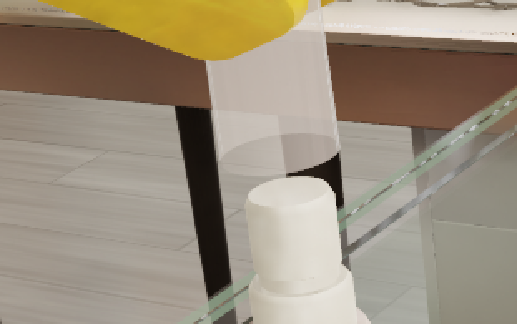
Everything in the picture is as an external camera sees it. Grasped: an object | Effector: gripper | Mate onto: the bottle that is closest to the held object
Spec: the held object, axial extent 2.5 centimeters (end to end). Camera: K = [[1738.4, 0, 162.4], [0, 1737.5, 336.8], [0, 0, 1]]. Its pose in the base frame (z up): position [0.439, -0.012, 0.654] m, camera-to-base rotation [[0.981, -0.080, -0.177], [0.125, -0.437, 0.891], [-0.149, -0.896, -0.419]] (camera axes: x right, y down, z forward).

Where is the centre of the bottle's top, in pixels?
(288, 191)
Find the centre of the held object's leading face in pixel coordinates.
(279, 154)
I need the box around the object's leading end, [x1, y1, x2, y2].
[219, 133, 340, 175]
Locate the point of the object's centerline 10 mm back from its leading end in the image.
(269, 83)
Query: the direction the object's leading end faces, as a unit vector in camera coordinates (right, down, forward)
[0.16, 0.90, 0.41]
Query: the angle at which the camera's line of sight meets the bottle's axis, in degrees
69
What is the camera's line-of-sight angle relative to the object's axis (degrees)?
71
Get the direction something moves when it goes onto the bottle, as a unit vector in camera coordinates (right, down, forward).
[0.15, 0.90, 0.42]
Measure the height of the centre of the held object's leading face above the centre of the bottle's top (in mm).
8.2
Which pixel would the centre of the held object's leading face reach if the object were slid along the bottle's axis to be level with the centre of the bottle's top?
(287, 210)
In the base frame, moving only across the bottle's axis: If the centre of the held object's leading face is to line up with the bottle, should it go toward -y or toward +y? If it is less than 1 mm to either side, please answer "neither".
+y
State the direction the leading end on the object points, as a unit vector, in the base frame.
[0.01, 0.00, -1.00]
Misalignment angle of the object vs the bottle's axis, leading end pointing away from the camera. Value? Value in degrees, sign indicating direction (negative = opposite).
0
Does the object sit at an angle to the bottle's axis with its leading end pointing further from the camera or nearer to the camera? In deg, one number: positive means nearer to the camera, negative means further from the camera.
0
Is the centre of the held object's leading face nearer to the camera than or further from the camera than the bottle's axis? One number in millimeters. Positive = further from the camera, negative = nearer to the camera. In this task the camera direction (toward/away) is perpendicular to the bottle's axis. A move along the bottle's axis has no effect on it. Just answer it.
-7.2
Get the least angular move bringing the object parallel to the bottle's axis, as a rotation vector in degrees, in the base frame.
[0, 1, 0]
